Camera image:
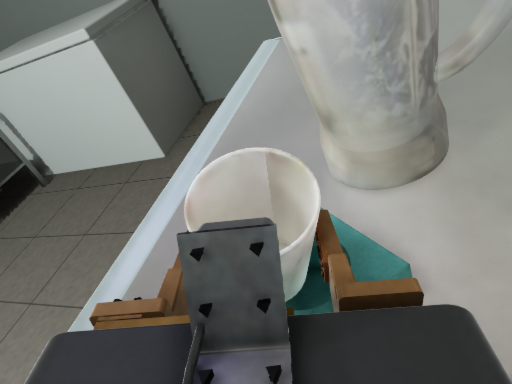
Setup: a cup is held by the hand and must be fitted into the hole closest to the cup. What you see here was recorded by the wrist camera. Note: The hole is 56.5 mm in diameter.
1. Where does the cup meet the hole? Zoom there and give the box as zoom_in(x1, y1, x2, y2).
zoom_in(130, 74, 440, 384)
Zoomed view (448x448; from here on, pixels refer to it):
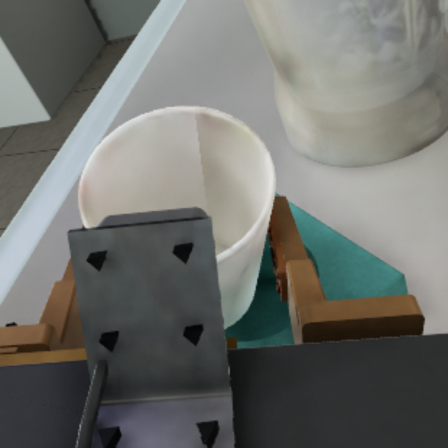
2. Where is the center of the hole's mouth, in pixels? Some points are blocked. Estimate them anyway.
(251, 282)
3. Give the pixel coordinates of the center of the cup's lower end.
(202, 283)
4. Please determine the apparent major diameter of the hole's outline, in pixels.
135 px
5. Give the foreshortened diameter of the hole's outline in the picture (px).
104 px
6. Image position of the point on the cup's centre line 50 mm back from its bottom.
(186, 222)
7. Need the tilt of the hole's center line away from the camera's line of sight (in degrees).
41.9 degrees
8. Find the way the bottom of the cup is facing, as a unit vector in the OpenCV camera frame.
[0.14, 0.57, 0.81]
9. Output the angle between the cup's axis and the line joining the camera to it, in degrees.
24.7 degrees
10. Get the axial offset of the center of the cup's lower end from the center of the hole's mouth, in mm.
9.5 mm
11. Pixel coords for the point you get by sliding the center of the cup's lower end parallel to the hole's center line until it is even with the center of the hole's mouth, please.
(209, 296)
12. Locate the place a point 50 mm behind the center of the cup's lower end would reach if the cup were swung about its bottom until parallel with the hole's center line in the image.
(155, 197)
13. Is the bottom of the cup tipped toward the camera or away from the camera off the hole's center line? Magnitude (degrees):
away, 19.5 degrees
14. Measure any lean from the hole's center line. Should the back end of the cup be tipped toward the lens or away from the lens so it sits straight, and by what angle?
Away from the lens, 19.5°
